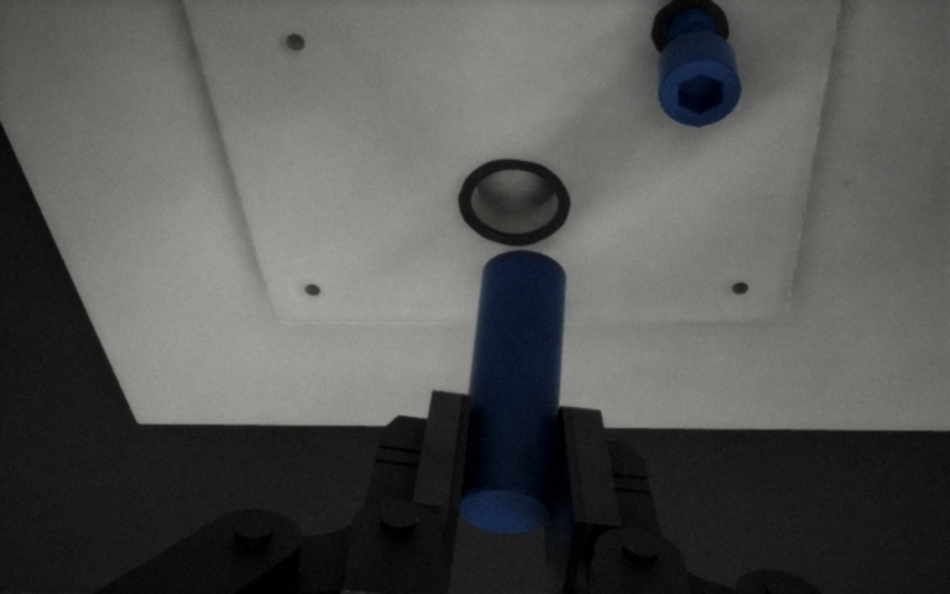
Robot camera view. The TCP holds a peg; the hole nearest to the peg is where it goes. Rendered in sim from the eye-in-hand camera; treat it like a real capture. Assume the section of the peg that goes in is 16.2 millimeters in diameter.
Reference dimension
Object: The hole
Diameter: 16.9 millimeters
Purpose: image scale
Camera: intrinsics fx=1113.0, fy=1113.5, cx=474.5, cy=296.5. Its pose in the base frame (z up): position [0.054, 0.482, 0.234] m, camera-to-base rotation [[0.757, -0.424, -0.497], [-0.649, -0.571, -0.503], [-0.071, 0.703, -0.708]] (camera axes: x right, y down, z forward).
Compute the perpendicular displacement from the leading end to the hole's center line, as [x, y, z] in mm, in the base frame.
[1.7, 6.1, 0.0]
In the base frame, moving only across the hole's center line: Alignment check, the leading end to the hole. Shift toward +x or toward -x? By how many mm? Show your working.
Move to the right ≈ -2.8 mm, along [0.75, -0.67, 0.00]
Move away from the viewer ≈ -5.7 mm, along [-0.67, -0.75, 0.00]
x: -2.8 × 0.75 + -5.7 × -0.67 = 1.7 mm
Answer: +x, 1.7 mm
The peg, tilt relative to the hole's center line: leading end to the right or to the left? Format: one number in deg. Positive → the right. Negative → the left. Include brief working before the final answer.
Leading end at x=524, y=275
30 mm back along its center line: x=512, y=409
If it were straight, that would be at x=517, y=396
The difference has a component of 3.9 px to the left
At about 5.78 px/mm, that's 3.9 / 5.78 = 0.7 mm
Its back end leans asin(0.7 / 30) = 1° that way, so its leading end points to the right
Answer: 1
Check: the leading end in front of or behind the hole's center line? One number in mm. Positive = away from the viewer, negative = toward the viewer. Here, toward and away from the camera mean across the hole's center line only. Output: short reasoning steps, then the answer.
Leading end at x=524, y=275, hole at x=514, y=204
Gap along the axis ≈ 14.2 mm
Pushed straight in, it lands at x=527, y=226
Its miss has a component of 21.9 px away from the viewer
Scale that way ≈ 3.84 px/mm
Offset = 21.9 / 3.84 = 5.7 mm
Answer: 5.7
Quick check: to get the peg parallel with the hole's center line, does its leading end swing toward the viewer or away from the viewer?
Away
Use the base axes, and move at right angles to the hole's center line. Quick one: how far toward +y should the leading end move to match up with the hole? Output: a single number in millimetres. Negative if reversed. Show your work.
Move to the right ≈ -2.8 mm, along [0.75, -0.67, 0.00]
Move away from the viewer ≈ -5.7 mm, along [-0.67, -0.75, 0.00]
y: -2.8 × -0.67 + -5.7 × -0.75 = 6.2 mm
Answer: 6.2
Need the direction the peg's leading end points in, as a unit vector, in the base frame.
[0.10, 0.08, -0.99]
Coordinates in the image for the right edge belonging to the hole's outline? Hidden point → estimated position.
x=558, y=206
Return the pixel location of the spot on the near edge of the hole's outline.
x=516, y=169
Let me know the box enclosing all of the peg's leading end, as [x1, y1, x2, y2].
[482, 248, 566, 301]
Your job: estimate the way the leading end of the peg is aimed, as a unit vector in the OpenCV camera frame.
[0.09, -0.79, 0.61]
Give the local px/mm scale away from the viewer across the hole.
3.9
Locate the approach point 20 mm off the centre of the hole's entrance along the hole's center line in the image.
x=509, y=274
